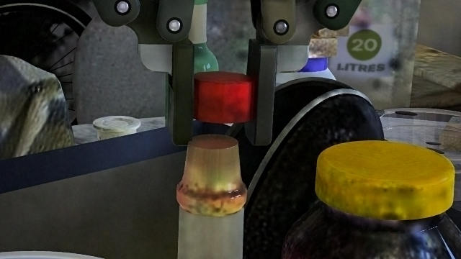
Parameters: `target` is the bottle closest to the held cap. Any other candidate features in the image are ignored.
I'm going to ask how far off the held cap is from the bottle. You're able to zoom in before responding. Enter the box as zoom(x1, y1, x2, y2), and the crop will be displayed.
zoom(150, 60, 280, 190)
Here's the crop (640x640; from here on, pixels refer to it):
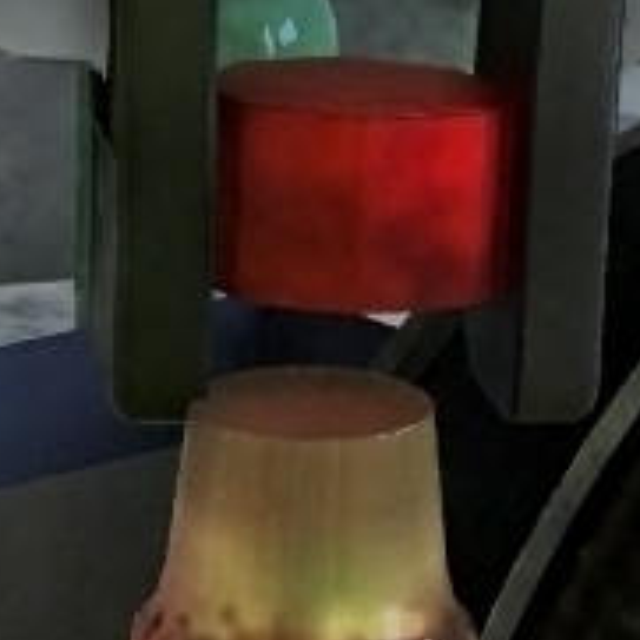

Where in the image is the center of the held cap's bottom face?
(347, 275)

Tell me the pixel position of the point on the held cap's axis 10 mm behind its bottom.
(352, 145)

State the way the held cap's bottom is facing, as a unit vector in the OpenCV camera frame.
[-0.05, 0.97, 0.24]

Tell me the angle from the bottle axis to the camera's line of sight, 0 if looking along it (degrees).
72 deg

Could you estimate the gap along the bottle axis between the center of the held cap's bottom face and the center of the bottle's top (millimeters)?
7.0 mm

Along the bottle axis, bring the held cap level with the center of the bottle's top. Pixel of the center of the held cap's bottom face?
(344, 364)

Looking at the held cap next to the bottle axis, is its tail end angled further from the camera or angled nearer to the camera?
Further

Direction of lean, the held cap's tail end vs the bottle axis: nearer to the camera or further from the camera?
Further

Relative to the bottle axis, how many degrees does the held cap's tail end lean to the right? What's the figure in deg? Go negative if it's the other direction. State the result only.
1

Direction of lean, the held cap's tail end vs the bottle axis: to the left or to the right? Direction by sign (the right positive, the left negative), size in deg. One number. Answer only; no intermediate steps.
1

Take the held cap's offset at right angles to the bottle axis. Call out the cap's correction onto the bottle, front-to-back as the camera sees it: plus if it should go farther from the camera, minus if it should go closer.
-9.2 mm

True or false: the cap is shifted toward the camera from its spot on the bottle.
False

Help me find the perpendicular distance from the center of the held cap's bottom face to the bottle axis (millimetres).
9.6 mm
